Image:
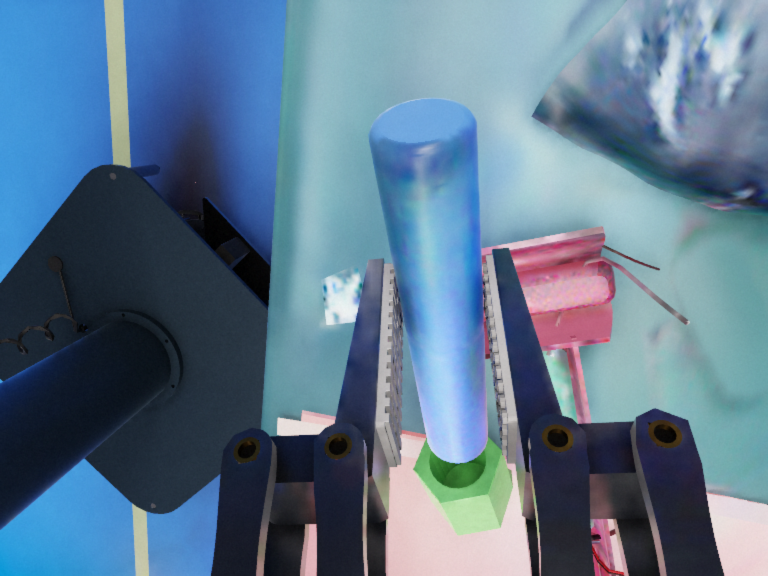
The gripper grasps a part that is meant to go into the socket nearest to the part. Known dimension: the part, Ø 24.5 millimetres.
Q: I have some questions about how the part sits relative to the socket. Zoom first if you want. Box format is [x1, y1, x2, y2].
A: [280, 250, 560, 530]
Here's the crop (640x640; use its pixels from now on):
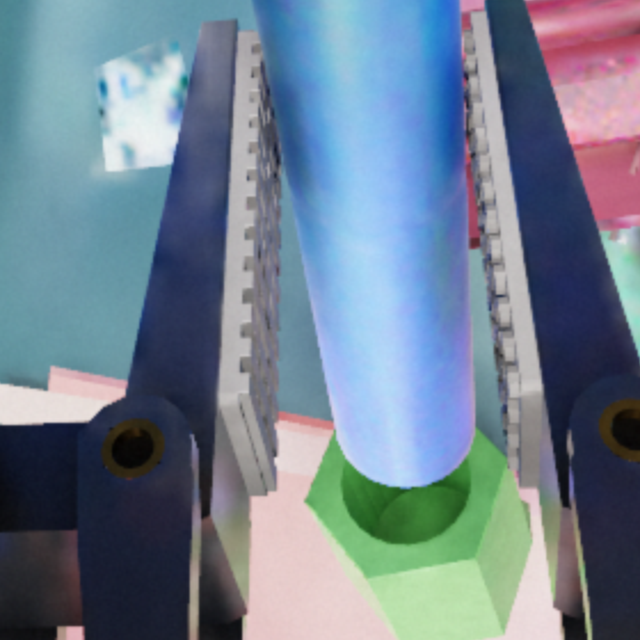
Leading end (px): x=405, y=428
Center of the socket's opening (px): x=405, y=479
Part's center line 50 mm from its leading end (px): x=386, y=261
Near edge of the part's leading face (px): x=429, y=487
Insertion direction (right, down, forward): [0.28, 0.65, 0.71]
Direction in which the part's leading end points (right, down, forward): [0.15, 0.70, 0.70]
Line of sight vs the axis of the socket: 26°
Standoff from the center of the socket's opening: 24.5 mm
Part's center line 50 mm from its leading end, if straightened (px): x=345, y=276
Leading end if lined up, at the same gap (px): x=380, y=422
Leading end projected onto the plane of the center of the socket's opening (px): x=428, y=486
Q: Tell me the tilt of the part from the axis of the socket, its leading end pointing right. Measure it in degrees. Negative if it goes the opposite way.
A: -7
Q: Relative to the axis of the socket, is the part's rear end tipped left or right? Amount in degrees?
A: Right, 7°
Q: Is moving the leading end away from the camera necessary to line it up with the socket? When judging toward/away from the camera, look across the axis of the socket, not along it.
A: Yes
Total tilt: 7°
